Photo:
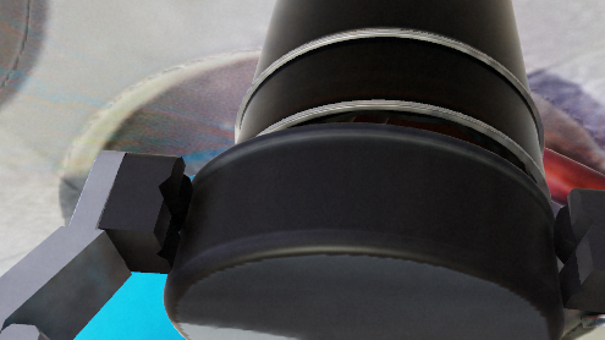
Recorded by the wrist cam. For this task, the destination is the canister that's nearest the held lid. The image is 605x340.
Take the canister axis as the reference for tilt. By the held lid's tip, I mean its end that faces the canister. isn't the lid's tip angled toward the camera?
yes
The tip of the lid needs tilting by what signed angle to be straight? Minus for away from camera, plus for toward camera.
-7°
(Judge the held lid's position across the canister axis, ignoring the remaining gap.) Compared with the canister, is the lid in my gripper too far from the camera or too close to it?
It's too close to the camera.
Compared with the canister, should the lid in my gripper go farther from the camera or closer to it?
It should go farther from the camera.
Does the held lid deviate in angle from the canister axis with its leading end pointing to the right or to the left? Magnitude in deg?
1 deg left
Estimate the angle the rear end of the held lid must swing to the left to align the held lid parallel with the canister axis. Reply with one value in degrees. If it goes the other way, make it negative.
1
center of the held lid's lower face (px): (366, 234)
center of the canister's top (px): (383, 223)
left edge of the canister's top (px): (222, 212)
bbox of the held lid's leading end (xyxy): [184, 121, 553, 306]
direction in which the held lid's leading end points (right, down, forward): [0.07, -0.78, 0.63]
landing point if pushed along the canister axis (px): (368, 206)
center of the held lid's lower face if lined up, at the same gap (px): (382, 251)
